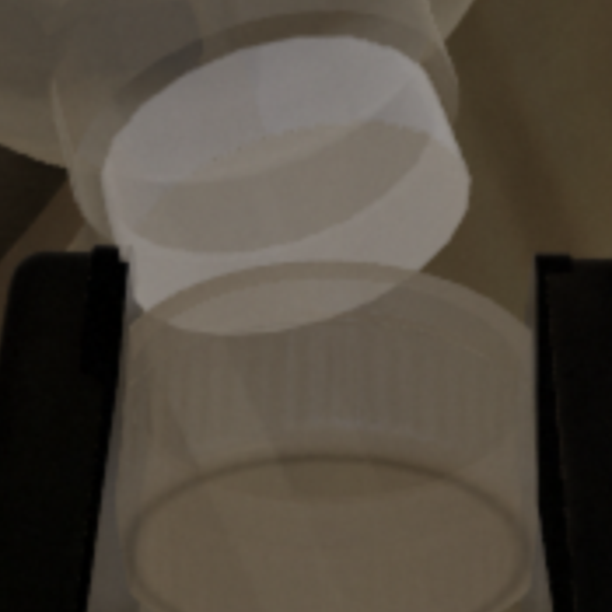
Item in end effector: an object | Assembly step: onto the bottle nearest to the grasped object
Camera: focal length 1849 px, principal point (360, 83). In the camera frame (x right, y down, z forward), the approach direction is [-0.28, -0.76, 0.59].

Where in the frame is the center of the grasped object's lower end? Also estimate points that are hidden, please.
(328, 392)

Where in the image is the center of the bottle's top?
(299, 236)

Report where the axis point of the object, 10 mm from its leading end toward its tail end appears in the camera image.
(327, 537)

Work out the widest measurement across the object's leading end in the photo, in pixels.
447

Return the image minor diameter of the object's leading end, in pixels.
244

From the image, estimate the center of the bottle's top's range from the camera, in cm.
11.3 cm

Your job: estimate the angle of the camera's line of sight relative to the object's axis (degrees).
57

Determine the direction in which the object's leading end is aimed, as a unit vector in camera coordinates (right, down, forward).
[0.00, -0.74, 0.67]

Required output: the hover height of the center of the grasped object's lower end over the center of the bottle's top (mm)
6.2

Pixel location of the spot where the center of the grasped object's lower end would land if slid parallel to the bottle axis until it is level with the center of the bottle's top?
(302, 309)

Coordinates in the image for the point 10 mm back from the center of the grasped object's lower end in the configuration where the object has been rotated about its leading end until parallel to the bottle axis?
(374, 537)

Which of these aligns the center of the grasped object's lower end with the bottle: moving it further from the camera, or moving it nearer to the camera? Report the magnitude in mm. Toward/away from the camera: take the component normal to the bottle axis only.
8.5 mm nearer

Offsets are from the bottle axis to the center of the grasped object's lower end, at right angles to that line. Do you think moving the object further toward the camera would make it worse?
No

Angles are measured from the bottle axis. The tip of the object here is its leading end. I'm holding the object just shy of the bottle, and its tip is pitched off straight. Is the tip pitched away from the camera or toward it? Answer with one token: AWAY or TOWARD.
AWAY
